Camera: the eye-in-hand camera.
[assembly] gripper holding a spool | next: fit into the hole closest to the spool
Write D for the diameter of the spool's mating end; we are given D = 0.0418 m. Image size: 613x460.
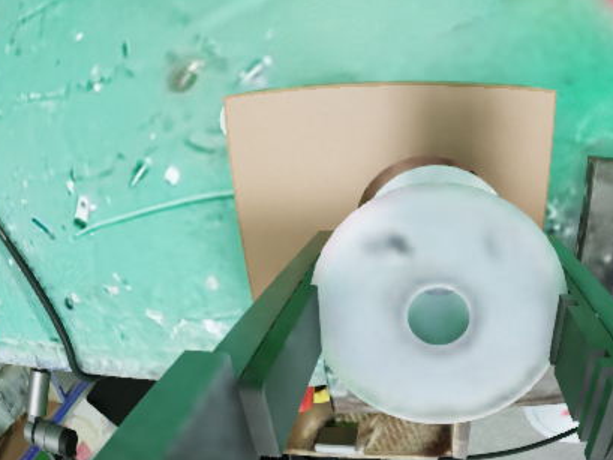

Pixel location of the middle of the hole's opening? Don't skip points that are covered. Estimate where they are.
[427, 226]
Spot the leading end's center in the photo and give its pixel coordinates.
[436, 241]
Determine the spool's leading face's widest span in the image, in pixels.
151
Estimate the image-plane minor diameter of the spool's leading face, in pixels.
147
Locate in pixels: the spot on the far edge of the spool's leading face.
[441, 313]
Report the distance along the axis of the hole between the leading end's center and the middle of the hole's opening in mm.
12 mm
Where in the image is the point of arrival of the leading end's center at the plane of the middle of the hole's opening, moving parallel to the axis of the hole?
[435, 225]
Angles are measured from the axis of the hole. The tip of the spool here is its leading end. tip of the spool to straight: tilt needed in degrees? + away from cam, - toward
-11°
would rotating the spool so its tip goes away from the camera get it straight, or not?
no
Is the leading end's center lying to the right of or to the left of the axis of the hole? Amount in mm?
2 mm right
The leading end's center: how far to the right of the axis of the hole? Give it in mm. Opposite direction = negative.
+2
